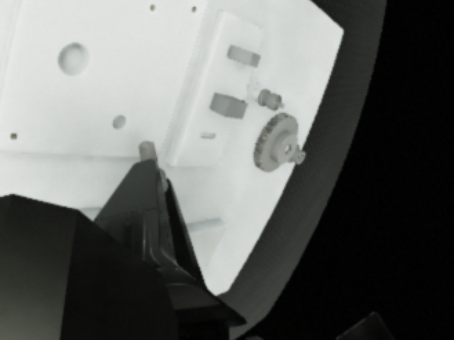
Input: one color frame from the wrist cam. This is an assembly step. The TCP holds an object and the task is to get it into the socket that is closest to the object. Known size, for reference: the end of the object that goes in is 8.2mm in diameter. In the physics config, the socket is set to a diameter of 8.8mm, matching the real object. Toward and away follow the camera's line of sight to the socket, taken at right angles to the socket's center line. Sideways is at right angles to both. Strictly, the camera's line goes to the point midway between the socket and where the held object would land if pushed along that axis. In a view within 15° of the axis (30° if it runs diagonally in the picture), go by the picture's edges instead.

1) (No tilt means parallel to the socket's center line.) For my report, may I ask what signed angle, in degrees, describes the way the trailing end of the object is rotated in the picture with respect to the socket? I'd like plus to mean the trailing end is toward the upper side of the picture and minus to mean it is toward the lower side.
-27°
